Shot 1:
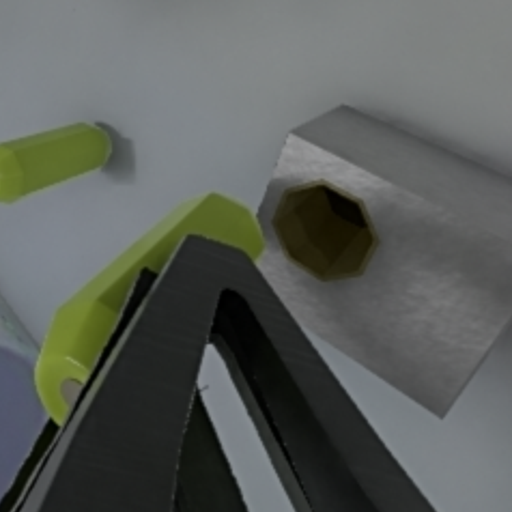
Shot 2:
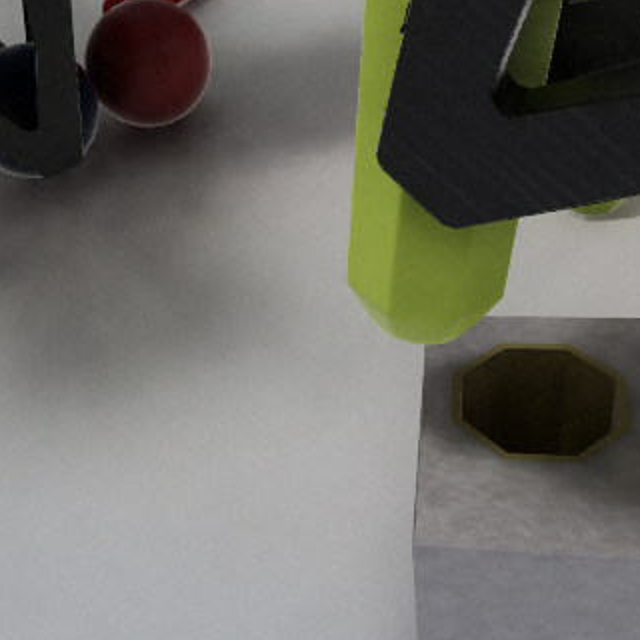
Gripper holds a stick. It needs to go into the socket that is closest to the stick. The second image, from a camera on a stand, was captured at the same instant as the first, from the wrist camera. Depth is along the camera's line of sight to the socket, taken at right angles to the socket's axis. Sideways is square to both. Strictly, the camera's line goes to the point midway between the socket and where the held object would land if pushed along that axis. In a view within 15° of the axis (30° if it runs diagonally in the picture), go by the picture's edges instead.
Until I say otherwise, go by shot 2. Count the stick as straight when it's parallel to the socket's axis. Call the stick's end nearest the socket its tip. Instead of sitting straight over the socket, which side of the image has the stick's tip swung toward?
Left
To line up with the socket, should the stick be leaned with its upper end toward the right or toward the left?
Its upper end should be leaned toward the left.
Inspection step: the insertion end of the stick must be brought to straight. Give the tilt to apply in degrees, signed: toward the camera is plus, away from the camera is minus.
1.8°
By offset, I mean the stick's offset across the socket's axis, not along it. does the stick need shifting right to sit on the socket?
yes
